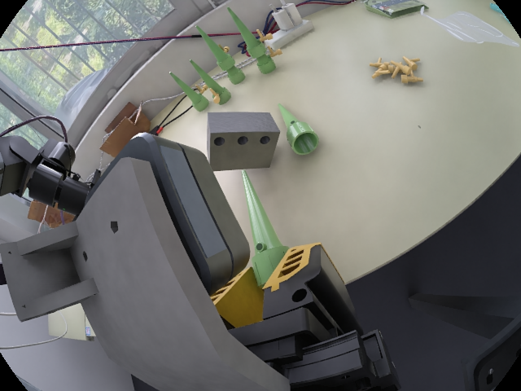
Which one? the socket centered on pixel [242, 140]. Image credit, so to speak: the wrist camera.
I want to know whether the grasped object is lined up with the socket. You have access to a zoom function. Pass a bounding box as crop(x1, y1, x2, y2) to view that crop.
crop(180, 110, 280, 210)
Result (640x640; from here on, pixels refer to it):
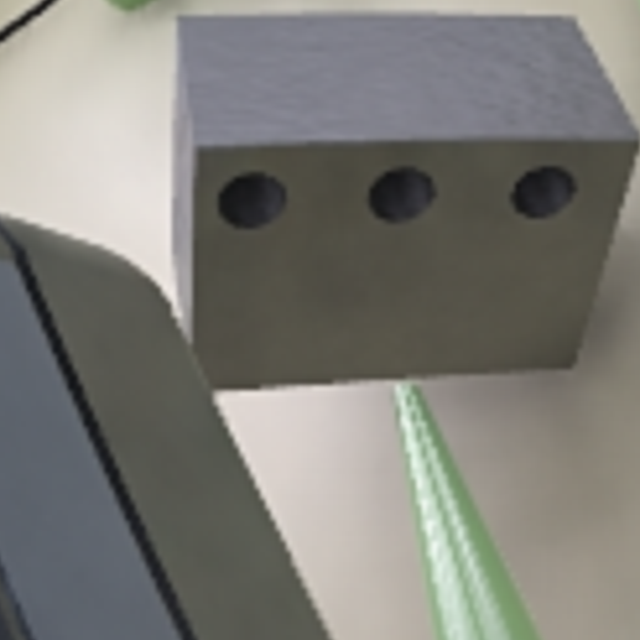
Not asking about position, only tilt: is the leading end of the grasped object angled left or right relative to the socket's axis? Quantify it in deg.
left, 1°
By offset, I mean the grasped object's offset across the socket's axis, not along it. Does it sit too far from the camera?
Yes.
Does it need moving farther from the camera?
No.
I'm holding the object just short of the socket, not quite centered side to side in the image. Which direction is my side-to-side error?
Leftward.
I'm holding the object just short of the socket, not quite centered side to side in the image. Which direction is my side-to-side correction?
Rightward.
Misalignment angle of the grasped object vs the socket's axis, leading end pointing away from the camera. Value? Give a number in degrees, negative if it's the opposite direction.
-1
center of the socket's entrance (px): x=401, y=195
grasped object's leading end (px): x=404, y=386
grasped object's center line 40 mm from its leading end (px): x=476, y=612
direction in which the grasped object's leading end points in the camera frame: [-0.28, -0.79, 0.55]
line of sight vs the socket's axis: 40°
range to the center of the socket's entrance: 20.4 cm
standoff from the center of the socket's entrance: 26 mm
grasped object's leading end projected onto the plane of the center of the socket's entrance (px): x=371, y=271
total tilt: 1°
